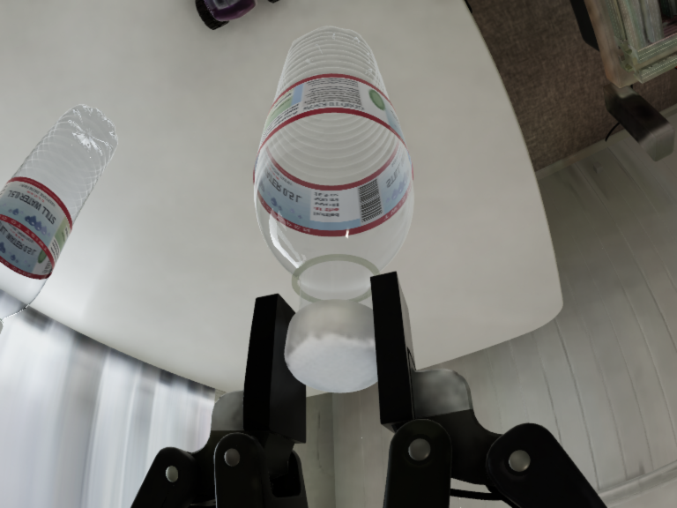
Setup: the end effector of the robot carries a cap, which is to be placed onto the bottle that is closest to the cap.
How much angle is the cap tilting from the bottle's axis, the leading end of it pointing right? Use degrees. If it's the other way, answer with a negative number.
5

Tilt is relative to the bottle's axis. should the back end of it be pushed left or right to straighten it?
right

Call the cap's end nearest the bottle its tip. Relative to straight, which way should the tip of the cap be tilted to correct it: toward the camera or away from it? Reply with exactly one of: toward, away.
toward

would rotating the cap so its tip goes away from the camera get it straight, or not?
no
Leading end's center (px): [338, 334]
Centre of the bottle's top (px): [337, 312]
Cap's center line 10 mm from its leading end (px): [336, 362]
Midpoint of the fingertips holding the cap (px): [332, 300]
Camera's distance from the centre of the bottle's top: 10.3 cm
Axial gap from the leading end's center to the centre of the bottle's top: 7.2 mm
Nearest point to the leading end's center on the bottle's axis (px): [338, 334]
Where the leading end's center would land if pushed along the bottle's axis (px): [337, 312]
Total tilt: 17°
